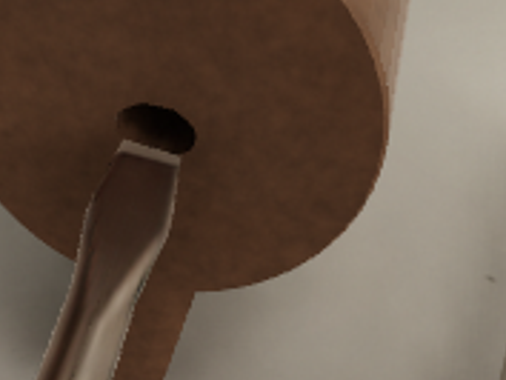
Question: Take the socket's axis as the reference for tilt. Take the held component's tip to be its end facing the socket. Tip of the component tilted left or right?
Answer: Left

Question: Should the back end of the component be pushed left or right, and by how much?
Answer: Left, 2°

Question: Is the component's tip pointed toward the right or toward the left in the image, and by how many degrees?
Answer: Toward the left, 2°

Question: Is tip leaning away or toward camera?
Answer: away
